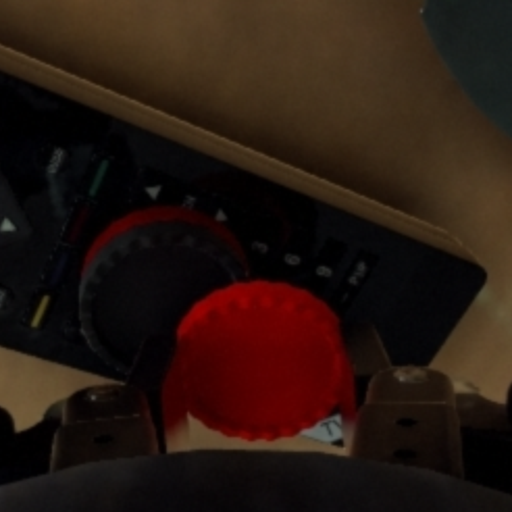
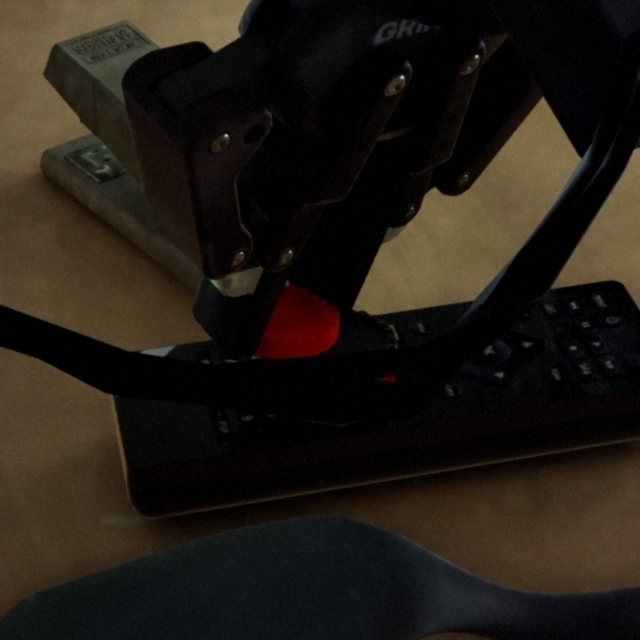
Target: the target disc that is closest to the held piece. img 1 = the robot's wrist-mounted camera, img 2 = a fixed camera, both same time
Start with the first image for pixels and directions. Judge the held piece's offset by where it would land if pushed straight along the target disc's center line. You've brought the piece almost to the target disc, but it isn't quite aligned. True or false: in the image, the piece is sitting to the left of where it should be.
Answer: False
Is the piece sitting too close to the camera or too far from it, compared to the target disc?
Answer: Too far
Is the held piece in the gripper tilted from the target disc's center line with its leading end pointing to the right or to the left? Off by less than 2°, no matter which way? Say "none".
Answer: Right
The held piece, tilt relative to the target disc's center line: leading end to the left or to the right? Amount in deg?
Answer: Right, 8.2°
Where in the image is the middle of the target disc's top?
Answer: [167, 312]
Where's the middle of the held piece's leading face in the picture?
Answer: [260, 353]
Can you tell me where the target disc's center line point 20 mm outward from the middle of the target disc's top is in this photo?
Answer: [178, 374]
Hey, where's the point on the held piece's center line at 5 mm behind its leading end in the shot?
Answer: [260, 369]
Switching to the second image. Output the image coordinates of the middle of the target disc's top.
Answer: [338, 340]
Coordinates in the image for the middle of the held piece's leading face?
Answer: [278, 331]
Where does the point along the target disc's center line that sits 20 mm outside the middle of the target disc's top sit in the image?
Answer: [337, 281]
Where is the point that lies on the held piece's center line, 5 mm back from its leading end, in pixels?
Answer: [279, 315]
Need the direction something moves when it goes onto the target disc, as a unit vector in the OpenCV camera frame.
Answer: [0.03, 0.82, 0.58]
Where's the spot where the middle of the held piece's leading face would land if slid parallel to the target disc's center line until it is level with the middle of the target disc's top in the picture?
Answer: [280, 353]
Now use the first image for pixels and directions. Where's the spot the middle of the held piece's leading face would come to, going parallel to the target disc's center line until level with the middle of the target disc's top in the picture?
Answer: [253, 331]
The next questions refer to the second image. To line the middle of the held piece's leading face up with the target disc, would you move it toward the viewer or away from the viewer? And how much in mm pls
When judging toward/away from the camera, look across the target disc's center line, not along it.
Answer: Away, 5.2 mm
